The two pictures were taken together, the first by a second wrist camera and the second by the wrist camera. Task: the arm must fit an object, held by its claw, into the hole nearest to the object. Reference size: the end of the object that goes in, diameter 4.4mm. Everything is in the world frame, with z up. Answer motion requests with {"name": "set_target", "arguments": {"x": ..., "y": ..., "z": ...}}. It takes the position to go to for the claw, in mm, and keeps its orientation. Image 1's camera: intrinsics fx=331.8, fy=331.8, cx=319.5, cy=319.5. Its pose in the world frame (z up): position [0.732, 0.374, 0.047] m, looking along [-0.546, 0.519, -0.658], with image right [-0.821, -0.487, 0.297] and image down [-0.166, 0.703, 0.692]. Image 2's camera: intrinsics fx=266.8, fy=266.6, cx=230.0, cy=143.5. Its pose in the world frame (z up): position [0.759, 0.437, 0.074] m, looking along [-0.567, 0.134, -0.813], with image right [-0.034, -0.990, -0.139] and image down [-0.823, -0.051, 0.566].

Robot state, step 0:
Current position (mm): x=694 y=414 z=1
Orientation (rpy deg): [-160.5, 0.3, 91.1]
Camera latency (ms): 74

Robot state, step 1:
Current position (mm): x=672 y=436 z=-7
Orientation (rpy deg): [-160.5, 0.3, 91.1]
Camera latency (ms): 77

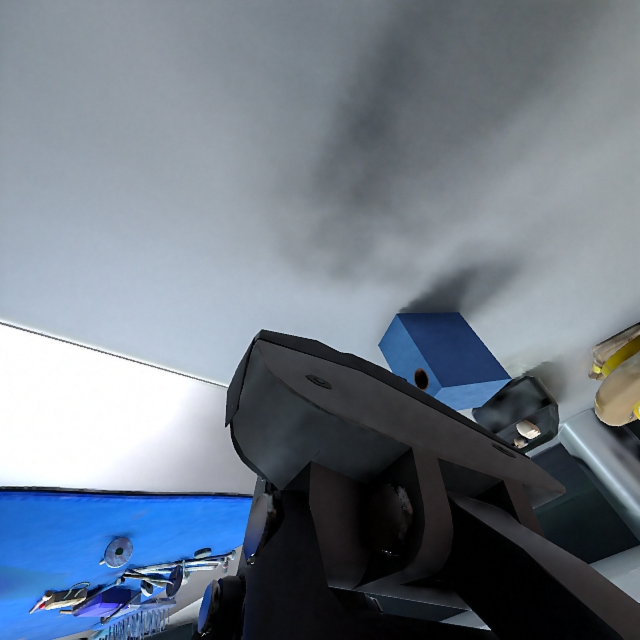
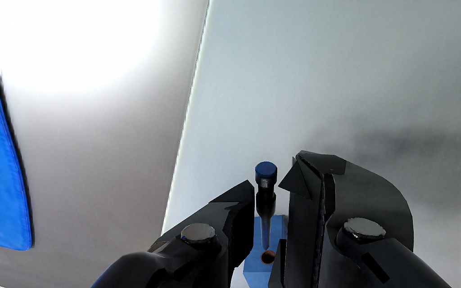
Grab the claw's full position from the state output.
x=672 y=436 z=-7

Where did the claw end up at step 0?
x=694 y=414 z=1
